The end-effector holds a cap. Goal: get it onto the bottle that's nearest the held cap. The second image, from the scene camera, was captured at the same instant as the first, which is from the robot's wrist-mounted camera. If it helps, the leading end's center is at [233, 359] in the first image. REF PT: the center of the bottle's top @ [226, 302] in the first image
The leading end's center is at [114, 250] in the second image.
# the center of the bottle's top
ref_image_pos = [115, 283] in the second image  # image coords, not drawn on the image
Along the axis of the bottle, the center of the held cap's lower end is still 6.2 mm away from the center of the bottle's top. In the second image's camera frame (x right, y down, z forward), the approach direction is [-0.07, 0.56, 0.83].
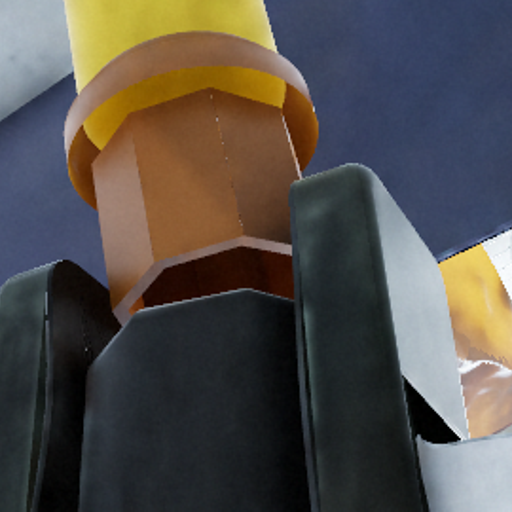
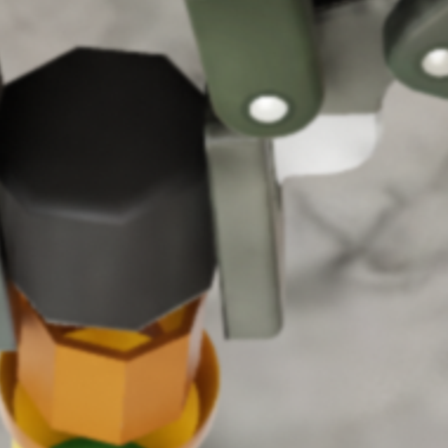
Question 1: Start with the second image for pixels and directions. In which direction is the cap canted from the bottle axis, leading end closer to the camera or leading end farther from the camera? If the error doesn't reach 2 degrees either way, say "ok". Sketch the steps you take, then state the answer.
If it were straight, the cap would be seen about 36° from end-on
It's seen about 41° from end-on
Its rear end leans 41 - 36 = 5° farther from the camera, so its leading end points closer to the camera
Answer: Closer
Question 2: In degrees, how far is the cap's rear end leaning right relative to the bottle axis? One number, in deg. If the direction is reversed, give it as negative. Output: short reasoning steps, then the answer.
Leading end at [114, 250]
20 mm back along its center line: [99, 133]
If it were straight, that would be at [122, 145]
The difference has a component of 23.1 px left
At about 9.03 px/mm, that's 23.1 / 9.03 = 2.6 mm
Its rear end leans asin(2.6 / 20) = 7° that way, so its leading end points right
Answer: -7
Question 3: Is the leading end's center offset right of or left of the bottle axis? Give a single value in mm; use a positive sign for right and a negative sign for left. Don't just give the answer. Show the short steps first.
Leading end at [114, 250], bottle at [115, 283]
Gap along the axis ≈ 6.2 mm
Pushed straight on, it lands at [112, 281]
Its miss has a component of 3.1 px left
Scale that way ≈ 8.57 px/mm
Offset = 3.1 / 8.57 = 0.4 mm
Answer: -0.4
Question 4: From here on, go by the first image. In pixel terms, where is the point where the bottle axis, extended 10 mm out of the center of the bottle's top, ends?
[246, 395]
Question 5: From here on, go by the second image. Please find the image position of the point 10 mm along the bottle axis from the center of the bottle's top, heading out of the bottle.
[118, 233]
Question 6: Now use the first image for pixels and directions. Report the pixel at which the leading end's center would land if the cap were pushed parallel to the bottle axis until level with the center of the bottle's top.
[221, 302]
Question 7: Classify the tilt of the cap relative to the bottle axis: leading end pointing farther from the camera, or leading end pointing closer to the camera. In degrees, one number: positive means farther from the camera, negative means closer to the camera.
2
